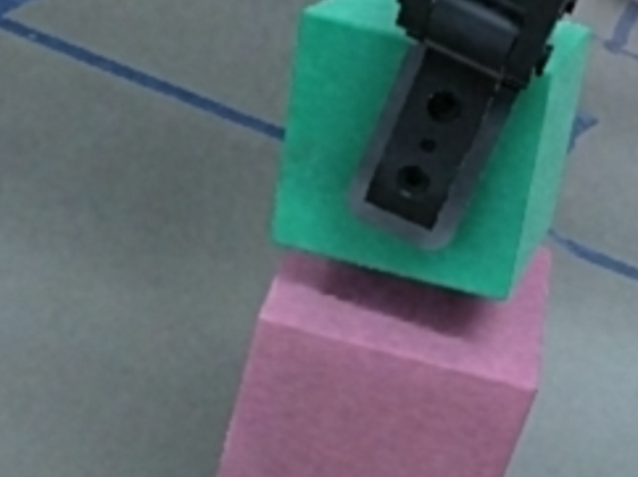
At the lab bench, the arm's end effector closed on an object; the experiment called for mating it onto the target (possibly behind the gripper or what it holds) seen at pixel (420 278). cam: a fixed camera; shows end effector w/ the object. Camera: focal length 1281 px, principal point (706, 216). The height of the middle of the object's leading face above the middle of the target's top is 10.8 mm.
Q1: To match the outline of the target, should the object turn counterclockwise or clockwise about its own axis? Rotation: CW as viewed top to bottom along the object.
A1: Counterclockwise
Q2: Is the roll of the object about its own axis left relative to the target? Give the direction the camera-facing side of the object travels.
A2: Yes
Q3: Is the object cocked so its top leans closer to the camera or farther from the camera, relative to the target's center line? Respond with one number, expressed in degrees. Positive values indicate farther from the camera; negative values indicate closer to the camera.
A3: +9
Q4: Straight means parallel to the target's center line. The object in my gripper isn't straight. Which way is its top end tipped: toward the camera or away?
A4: Away from the camera.
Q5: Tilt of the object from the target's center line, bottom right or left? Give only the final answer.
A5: Right
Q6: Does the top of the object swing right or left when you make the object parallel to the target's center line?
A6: Right
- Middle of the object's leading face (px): (421, 234)
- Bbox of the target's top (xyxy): [256, 178, 553, 390]
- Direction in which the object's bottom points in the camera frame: [-0.23, 0.91, 0.33]
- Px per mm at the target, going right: 4.5
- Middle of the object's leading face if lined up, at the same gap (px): (433, 239)
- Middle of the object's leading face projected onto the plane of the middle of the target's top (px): (408, 273)
